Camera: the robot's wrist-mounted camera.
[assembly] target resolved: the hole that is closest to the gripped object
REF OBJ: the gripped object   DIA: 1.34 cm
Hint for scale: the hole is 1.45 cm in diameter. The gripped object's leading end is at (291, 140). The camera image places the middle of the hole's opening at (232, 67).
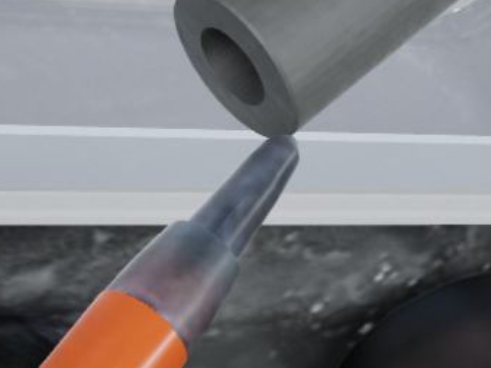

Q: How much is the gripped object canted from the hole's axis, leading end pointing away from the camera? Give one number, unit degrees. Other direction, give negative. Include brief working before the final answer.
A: If it were straight, the gripped object would be seen about 67° from end-on
It's seen about 54° from end-on
Its rear end leans 67 - 54 = 13° towards the camera, so its leading end points away from the camera
Answer: 13

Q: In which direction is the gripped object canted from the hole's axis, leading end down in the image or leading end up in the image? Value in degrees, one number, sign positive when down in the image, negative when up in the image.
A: -9

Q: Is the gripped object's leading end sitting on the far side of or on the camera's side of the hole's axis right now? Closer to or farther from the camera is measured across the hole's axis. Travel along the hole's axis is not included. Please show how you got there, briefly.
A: Leading end at (291, 140), hole at (232, 67)
Gap along the axis ≈ 3.9 mm
Pushed straight in, it lands at (311, 124)
Its miss has a component of 27.1 px towards the camera
Scale that way ≈ 2.69 px/mm
Offset = 27.1 / 2.69 = 10.1 mm
Answer: Camera's side
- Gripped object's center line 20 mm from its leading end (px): (215, 237)
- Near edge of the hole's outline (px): (245, 53)
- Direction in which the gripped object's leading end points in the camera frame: [0.53, -0.63, 0.57]
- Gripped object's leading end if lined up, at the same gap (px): (213, 81)
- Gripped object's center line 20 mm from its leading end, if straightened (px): (186, 226)
